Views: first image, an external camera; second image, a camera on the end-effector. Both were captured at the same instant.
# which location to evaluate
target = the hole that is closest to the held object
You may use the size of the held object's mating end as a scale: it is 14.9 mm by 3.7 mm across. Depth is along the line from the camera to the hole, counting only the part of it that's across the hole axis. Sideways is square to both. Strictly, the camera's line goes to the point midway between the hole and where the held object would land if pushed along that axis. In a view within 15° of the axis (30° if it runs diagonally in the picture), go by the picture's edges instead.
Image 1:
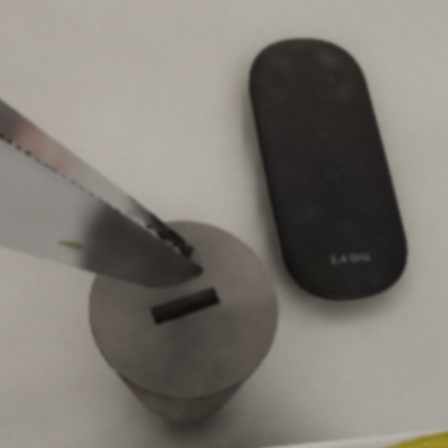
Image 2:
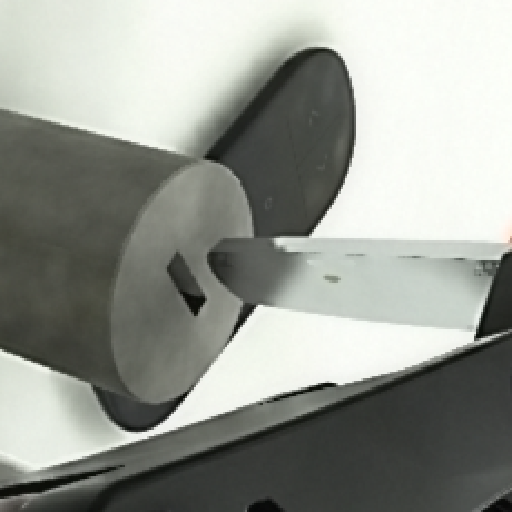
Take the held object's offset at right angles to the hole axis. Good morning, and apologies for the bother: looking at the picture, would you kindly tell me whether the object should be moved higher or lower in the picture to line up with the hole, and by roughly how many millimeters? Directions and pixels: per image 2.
Lower, by 4 mm
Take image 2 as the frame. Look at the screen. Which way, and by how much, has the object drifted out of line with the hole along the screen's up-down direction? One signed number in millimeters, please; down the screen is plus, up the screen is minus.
-4 mm
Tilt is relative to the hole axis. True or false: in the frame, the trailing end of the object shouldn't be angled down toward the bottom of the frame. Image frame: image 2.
False
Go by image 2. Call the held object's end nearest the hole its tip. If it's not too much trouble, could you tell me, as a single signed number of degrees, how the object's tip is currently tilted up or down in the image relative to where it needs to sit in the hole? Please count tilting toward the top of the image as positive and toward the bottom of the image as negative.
-5.7°
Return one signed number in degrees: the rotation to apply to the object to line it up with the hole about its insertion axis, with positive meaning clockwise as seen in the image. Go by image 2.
-9.3
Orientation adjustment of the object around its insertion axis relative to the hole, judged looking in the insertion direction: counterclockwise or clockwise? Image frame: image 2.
counterclockwise
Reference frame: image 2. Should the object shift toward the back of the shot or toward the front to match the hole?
Toward the front
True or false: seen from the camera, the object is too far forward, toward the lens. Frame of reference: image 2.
False
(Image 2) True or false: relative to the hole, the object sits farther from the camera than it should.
True
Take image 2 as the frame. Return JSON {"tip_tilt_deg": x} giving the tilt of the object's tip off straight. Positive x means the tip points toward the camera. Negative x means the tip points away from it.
{"tip_tilt_deg": -28.5}
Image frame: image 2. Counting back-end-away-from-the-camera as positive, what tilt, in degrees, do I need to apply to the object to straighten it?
28.5 degrees
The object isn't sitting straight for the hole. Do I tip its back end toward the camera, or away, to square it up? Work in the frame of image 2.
Away
